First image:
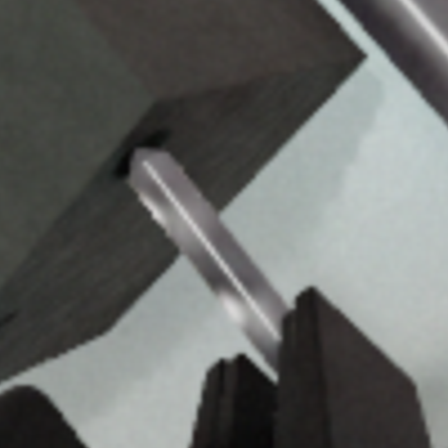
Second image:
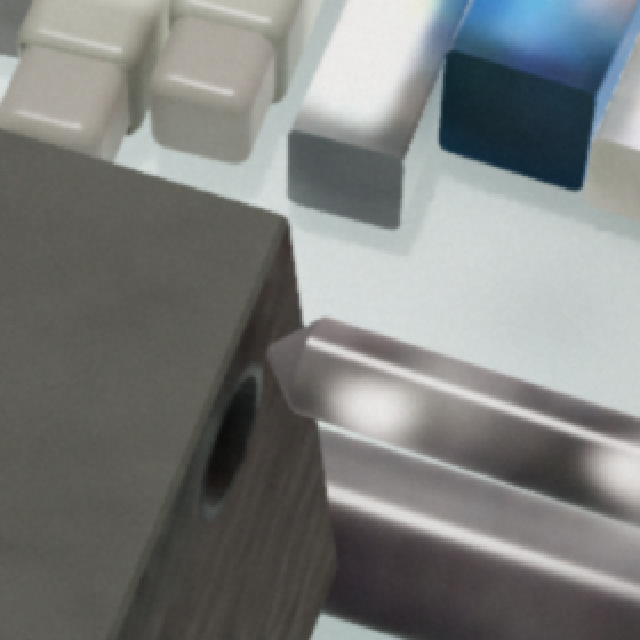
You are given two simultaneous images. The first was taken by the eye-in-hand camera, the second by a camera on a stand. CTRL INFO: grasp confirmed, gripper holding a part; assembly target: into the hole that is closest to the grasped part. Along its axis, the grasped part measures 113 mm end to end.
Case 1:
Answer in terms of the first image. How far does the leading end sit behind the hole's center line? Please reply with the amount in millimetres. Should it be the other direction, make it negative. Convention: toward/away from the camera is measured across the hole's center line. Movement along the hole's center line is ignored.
-9.7
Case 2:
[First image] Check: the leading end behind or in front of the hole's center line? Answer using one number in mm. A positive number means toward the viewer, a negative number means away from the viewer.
9.7
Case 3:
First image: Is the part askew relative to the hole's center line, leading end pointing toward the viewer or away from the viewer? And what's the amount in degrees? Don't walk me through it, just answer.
1° toward
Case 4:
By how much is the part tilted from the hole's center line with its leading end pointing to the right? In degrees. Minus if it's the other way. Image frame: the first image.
1
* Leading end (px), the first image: [135, 150]
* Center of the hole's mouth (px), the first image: [140, 155]
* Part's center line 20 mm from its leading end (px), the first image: [209, 246]
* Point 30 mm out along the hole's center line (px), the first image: [249, 290]
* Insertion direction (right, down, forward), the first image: [-0.62, -0.77, 0.17]
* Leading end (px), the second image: [268, 350]
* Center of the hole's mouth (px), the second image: [231, 442]
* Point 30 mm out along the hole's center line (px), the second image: [586, 551]
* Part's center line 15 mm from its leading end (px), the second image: [449, 410]
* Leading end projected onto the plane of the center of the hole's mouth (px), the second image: [246, 343]
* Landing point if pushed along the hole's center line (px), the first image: [128, 142]
